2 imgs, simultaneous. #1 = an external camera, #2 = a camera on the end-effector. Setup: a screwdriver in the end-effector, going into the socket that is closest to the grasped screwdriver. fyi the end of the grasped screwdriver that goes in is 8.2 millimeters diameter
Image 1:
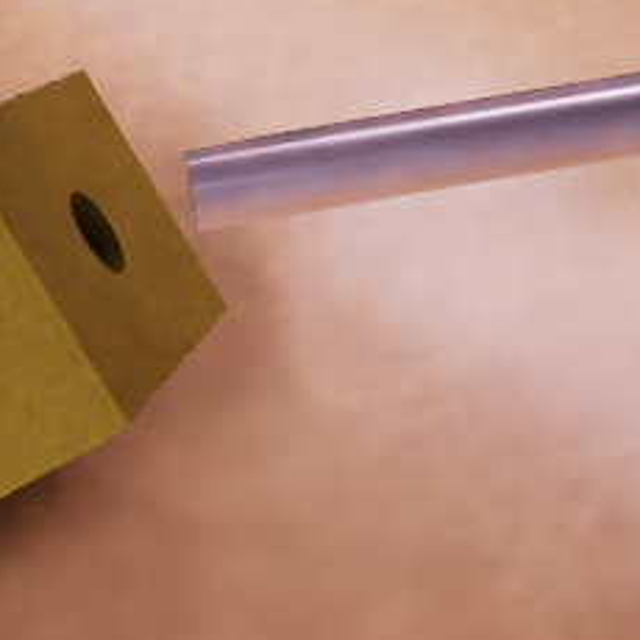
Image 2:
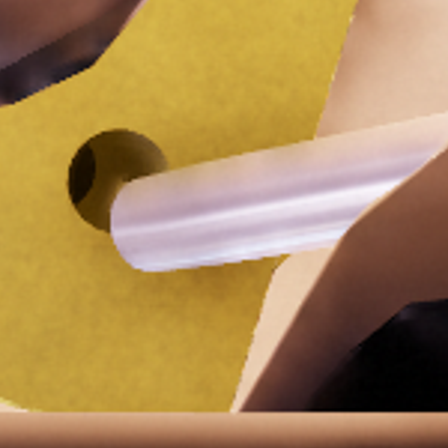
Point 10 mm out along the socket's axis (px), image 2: [145, 186]
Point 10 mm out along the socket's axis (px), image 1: [182, 183]
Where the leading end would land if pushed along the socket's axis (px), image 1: [94, 245]
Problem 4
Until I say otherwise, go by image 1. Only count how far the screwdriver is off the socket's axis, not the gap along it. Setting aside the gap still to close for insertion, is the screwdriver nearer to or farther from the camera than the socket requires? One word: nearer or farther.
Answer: nearer
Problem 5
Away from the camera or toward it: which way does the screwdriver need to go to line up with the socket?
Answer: away
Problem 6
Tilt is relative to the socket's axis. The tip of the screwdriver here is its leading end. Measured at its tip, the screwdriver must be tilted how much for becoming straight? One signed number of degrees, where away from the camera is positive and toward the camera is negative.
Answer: +18°
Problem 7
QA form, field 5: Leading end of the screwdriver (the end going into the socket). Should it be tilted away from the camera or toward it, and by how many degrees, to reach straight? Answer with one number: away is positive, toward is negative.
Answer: 18°
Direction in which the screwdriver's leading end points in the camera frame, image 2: [-0.61, 0.23, 0.76]
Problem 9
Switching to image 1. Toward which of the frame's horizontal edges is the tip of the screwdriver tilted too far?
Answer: Toward the top edge
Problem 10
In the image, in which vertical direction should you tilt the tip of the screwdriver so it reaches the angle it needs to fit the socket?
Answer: Down
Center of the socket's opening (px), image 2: [119, 181]
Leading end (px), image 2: [147, 224]
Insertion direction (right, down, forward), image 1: [-0.86, 0.47, 0.18]
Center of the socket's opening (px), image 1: [97, 231]
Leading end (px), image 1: [190, 191]
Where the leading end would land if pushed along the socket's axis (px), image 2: [119, 216]
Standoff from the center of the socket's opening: 11.1 mm
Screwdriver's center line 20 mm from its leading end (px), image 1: [392, 155]
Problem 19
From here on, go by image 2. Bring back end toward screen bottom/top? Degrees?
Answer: Toward screen bottom, 9°
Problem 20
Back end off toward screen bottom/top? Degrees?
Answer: Toward screen top, 9°
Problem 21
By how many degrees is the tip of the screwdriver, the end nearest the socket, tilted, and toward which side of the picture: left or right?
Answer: 25° to the left
